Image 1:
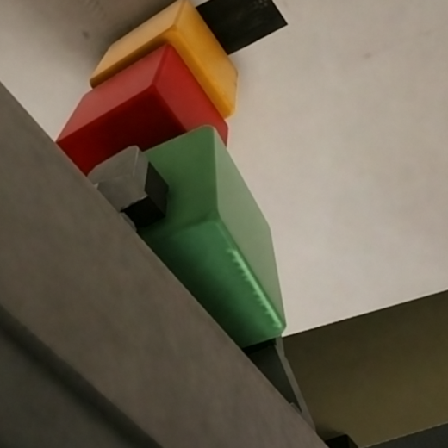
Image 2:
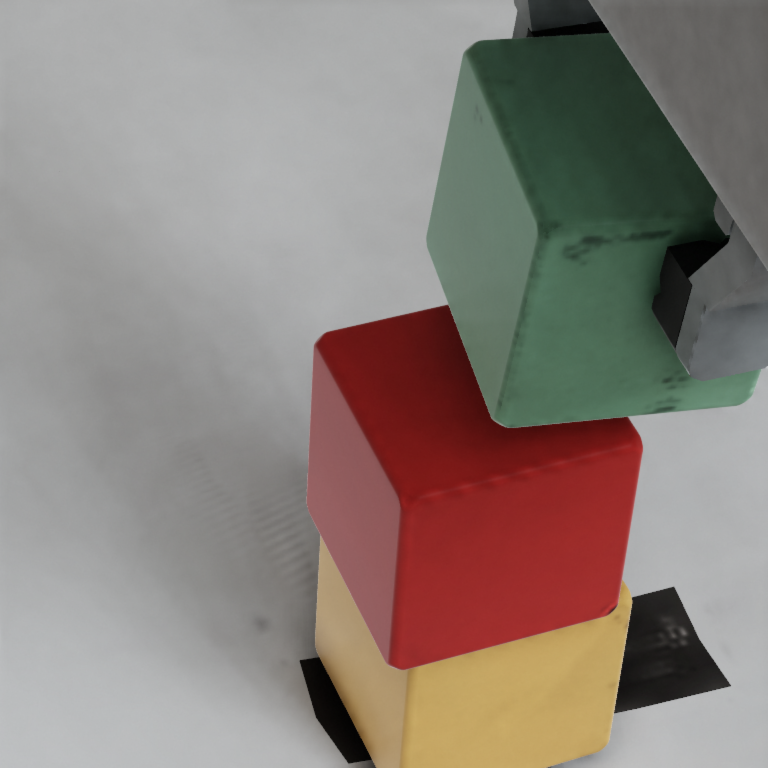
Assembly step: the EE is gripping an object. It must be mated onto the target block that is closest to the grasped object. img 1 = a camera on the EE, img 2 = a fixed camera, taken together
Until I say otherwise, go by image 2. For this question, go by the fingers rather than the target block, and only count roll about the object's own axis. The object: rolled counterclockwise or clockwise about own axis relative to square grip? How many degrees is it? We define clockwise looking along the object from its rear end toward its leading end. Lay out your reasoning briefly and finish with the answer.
Across its leading end, its midline runs from [456, 335] to [708, 313]
Square in the fingers, that would run from [461, 346] to [702, 302]
So it's rolled about 7° clockwise
Final answer: 7° clockwise
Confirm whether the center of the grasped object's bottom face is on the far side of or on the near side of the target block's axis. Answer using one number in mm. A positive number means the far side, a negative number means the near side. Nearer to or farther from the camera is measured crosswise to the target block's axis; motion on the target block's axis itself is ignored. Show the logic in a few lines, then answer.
Image 2: leading end at [584, 324], target block at [476, 385]
Image 1: leading end at [179, 202], target block at [137, 166]
Let g be the gap along the axis, d the offset away from image 2's camera, and s the offset to the right in image 2
s ≈ 17.7 mm
In image 2 it looks 12.7 mm out along the axis: 0.73 g + 0.68 d - 0.02 s = 12.7
In image 1 it looks 6.9 mm out along the axis: 0.55 g - 0.76 d - 0.34 s = 6.9
Solving: g = 20.1 mm, d = -2.4 mm
Final answer: -2.4
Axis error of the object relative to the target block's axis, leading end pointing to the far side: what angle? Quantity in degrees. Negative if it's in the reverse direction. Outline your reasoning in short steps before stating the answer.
If it were straight, the object would be seen about 48° from end-on
It's seen about 47° from end-on
Its rear end leans 48 - 47 = 1° to the near side, so its leading end points to the far side
Final answer: 1
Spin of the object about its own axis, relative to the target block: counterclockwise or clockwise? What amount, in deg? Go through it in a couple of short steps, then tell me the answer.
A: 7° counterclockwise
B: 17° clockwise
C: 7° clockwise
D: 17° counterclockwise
Across its leading end, its midline runs from [456, 335] to [708, 313]
Matched to the target block, that would run from [462, 346] to [702, 302]
So it's rolled about 7° clockwise
Final answer: C
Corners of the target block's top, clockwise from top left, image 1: [49, 147], [152, 85], [225, 185], [124, 235]
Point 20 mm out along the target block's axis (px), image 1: [126, 197]
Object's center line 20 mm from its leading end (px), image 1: [177, 241]
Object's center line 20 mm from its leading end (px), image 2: [605, 241]
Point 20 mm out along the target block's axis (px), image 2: [485, 303]
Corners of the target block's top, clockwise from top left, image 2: [310, 331], [543, 278], [648, 441], [404, 502]
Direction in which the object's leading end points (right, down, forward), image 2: [-0.14, 0.69, 0.71]
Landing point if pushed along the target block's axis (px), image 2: [572, 406]
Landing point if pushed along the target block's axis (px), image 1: [185, 171]
